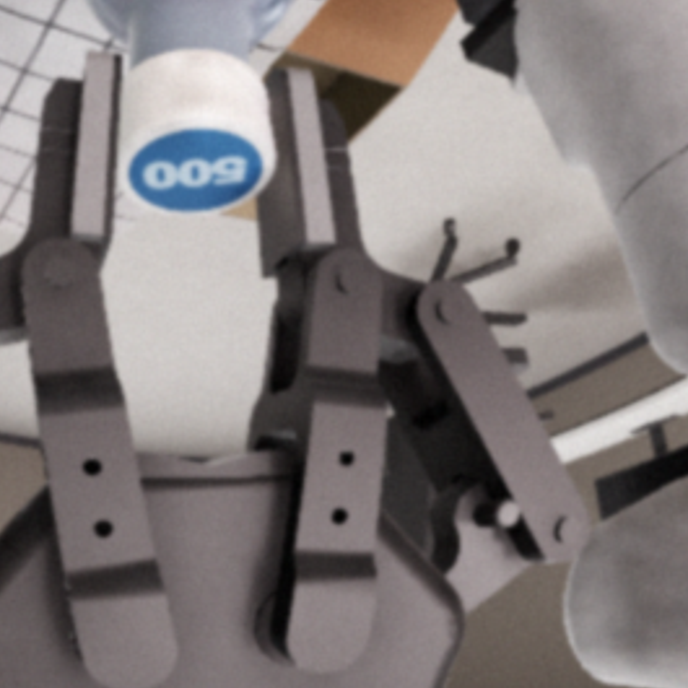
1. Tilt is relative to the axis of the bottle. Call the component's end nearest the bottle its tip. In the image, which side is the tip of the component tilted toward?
Left

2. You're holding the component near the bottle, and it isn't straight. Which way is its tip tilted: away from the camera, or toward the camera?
away

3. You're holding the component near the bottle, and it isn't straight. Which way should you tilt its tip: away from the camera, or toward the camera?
toward
